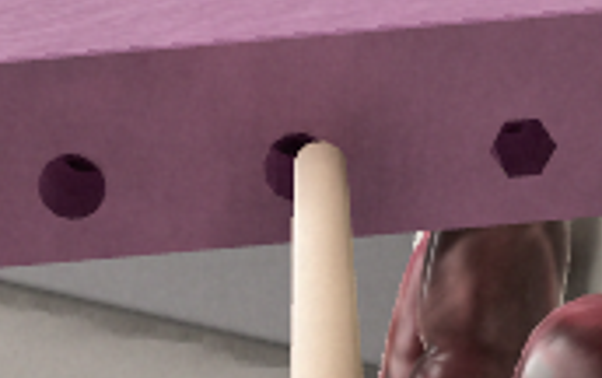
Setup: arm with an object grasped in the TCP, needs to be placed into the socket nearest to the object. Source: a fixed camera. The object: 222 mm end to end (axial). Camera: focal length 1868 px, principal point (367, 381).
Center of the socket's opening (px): (297, 167)
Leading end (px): (320, 165)
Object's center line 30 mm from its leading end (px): (326, 294)
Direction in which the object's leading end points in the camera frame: [-0.04, -0.38, 0.92]
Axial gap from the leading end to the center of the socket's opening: 1.2 mm
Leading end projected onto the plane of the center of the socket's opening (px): (320, 161)
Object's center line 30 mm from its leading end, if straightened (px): (331, 298)

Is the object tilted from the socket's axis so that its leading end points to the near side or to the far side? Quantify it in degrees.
Far side, 1 degree

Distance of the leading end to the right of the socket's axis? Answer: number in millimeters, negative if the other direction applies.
1.8

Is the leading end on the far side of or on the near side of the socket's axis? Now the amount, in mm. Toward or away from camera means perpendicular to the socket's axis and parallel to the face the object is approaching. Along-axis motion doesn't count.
Near side, 0.4 mm

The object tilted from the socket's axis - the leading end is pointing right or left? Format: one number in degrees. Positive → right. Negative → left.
1
